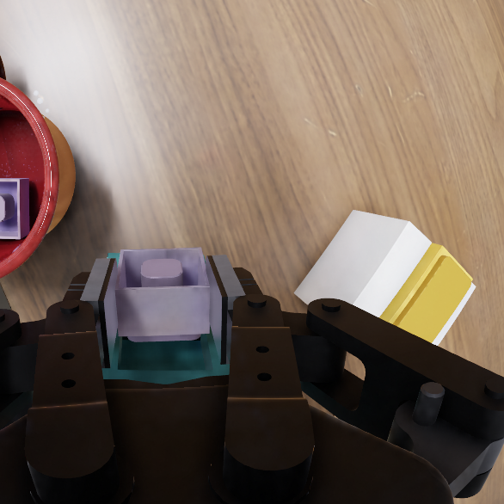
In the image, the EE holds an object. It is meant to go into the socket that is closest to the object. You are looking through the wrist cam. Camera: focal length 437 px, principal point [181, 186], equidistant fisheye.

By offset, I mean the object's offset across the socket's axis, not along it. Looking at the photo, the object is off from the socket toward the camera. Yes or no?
Yes
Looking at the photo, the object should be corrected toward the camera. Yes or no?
No
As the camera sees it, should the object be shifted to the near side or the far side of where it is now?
the far side
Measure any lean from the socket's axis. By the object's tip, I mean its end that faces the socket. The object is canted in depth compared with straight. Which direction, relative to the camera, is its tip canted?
Toward the camera
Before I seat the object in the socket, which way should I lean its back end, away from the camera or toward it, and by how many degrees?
Toward the camera, by 2 degrees.
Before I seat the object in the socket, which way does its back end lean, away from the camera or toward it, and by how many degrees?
Away from the camera, by 2 degrees.
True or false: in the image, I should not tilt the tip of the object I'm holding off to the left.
False
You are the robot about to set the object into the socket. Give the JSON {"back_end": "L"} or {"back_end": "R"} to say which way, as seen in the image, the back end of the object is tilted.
{"back_end": "L"}
